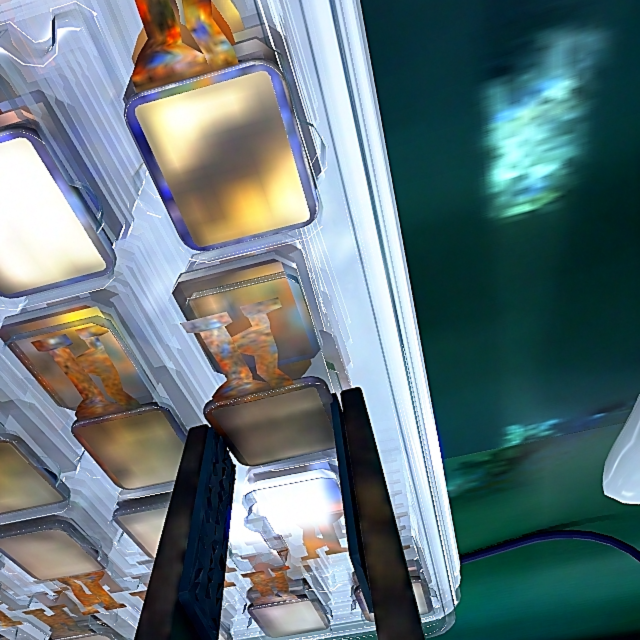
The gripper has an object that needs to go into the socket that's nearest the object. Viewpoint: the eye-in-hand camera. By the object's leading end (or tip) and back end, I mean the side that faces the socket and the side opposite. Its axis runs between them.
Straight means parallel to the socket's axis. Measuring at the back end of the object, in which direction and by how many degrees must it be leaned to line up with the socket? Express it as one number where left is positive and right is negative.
+5°

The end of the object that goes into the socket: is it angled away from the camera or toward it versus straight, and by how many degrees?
Toward the camera, 9°

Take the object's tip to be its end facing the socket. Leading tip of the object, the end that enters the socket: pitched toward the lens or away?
Toward the lens

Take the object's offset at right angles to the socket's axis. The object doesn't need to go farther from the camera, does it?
No, it doesn't.
